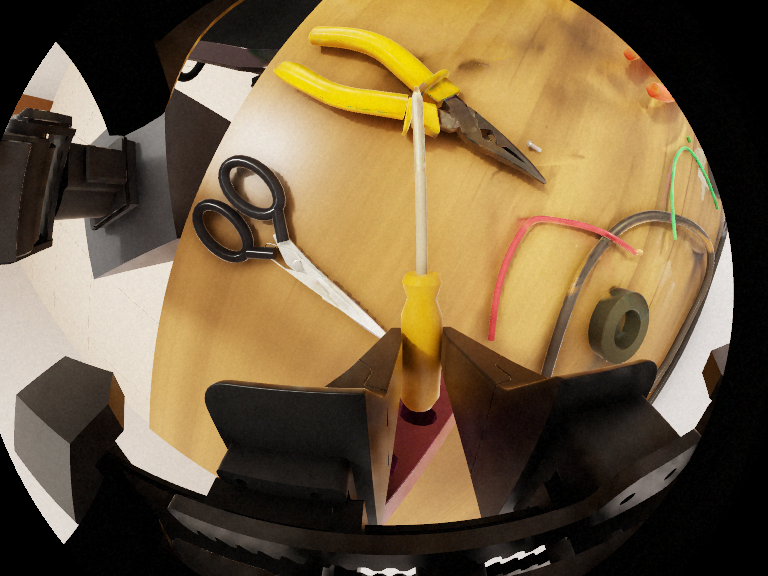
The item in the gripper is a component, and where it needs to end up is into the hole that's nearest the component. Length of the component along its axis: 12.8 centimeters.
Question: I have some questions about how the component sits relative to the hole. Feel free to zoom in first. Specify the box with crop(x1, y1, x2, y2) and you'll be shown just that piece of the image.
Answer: crop(300, 280, 540, 520)
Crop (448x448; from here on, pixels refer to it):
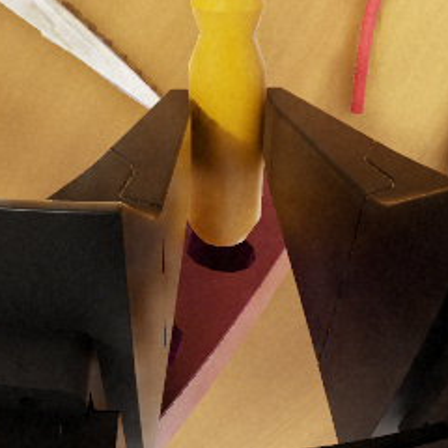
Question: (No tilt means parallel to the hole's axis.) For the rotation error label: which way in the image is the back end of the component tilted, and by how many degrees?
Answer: Left, 11°
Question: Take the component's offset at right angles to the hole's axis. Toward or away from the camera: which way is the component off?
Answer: Toward the camera
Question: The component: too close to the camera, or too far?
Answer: Too close
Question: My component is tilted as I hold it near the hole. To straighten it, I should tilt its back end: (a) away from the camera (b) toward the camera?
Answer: a
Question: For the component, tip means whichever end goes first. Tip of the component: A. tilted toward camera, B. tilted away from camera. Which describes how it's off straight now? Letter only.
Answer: B
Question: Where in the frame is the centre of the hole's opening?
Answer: x=219, y=249
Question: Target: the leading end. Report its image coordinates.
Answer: x=222, y=234
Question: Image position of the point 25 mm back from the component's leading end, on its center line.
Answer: x=225, y=141
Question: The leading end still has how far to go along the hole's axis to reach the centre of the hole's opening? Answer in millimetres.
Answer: 10 mm
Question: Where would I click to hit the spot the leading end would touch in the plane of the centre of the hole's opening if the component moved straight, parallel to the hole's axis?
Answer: x=212, y=267
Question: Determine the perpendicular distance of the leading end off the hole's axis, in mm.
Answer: 8
